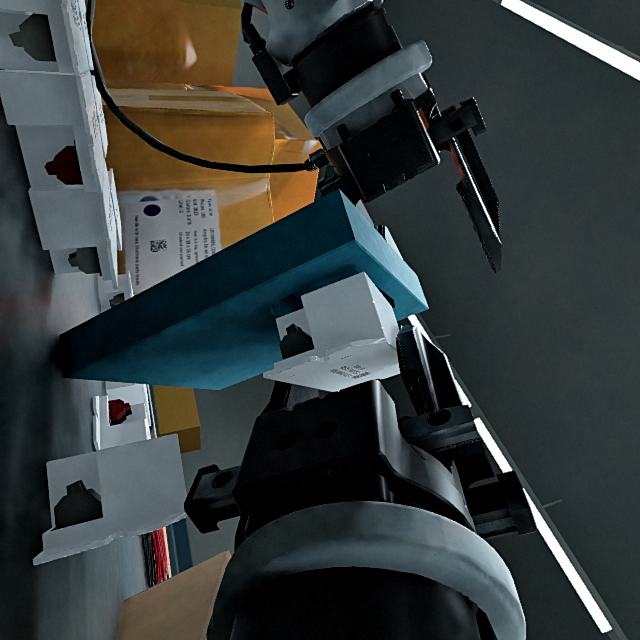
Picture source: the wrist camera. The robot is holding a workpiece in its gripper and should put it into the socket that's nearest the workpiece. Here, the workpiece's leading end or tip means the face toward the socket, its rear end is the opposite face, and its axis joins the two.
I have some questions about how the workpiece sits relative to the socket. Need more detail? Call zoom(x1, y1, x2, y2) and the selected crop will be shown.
zoom(190, 180, 470, 460)
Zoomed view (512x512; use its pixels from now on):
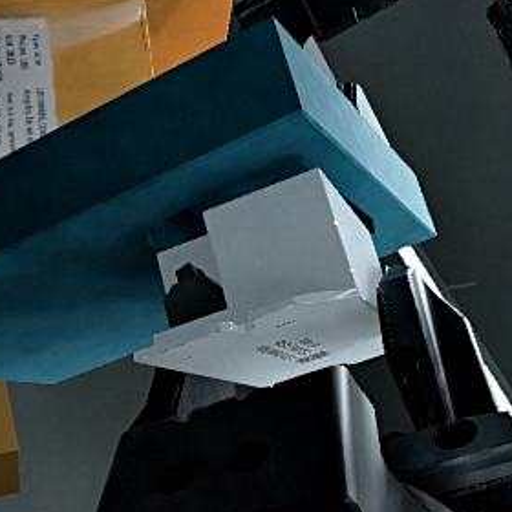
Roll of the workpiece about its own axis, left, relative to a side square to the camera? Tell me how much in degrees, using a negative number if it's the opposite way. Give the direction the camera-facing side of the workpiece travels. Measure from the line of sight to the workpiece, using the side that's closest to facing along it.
13
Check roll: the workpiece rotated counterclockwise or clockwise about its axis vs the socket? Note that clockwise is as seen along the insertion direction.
clockwise
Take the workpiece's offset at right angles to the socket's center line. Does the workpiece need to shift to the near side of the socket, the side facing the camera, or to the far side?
far
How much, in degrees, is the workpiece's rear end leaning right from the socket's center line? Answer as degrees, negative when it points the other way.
1
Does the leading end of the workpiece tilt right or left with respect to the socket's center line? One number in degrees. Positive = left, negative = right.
1
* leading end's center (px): (269, 241)
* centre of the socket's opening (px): (269, 233)
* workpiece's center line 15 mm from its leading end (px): (288, 303)
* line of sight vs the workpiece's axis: 72 degrees
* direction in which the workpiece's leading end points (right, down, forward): [-0.26, -0.92, 0.30]
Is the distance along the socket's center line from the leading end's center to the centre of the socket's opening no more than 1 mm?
no
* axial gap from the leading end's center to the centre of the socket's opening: 3.8 mm
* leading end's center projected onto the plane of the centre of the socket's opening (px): (265, 225)
